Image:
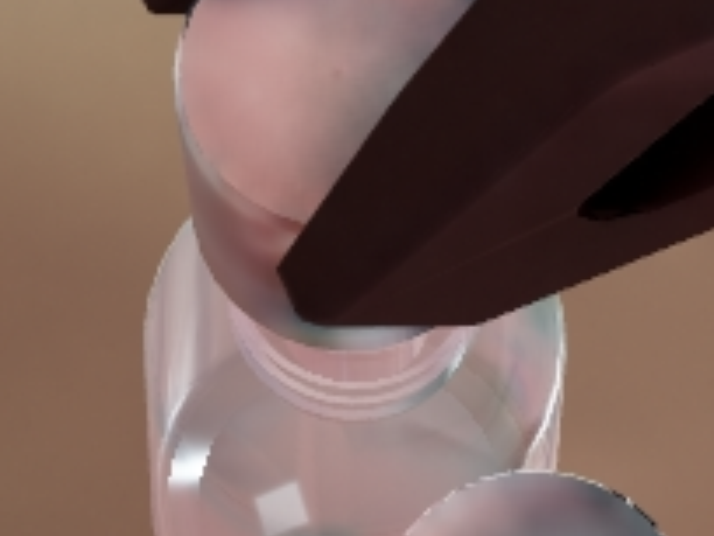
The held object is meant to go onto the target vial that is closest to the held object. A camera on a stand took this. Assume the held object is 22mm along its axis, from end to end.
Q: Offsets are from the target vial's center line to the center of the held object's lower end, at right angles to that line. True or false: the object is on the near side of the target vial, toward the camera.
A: True
